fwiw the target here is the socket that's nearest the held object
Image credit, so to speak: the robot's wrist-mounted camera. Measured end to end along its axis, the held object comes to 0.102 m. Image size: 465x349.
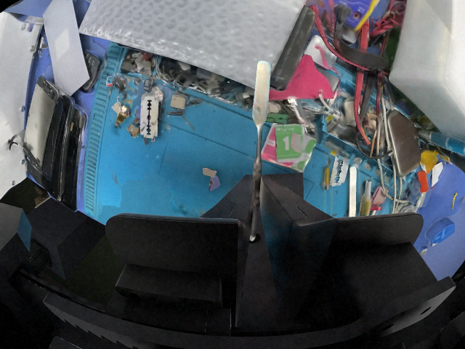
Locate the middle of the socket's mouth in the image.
[253, 238]
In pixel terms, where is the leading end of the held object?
[251, 239]
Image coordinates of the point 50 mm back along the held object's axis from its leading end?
[258, 167]
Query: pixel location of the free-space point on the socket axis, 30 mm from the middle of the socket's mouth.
[246, 197]
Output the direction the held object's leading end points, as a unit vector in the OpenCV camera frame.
[-0.01, 0.89, 0.45]
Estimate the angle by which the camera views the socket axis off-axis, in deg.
51°
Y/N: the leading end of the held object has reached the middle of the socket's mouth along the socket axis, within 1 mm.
yes
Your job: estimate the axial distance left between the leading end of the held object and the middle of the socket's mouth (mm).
1 mm
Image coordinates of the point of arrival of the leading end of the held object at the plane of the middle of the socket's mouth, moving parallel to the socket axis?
[252, 240]
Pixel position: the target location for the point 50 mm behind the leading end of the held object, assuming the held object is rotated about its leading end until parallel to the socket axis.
[239, 164]
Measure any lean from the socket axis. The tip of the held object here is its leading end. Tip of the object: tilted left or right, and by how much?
Left by 11°
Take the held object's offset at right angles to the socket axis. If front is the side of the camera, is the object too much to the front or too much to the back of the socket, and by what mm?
Too much to the front, 2 mm.
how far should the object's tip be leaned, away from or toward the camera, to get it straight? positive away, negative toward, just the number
-6°
